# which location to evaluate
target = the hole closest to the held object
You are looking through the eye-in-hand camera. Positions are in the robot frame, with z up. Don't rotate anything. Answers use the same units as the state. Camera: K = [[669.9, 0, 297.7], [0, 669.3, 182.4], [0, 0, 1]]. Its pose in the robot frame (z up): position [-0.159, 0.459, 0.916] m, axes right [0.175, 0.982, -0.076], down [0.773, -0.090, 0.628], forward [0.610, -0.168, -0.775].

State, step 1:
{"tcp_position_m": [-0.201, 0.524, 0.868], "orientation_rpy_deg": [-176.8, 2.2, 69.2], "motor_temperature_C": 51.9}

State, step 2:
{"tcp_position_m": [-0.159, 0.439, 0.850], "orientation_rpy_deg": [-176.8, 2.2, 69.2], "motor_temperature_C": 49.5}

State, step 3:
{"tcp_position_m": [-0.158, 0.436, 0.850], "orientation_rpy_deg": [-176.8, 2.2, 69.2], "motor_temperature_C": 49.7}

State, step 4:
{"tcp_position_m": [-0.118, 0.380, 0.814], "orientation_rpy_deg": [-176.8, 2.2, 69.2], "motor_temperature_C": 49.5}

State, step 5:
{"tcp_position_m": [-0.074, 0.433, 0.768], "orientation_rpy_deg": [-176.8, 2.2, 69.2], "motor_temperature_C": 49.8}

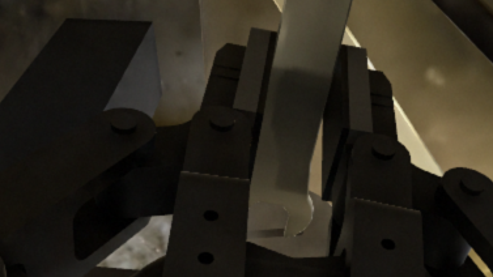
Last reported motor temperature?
49.8 C
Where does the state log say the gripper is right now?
[-0.074, 0.433, 0.768]
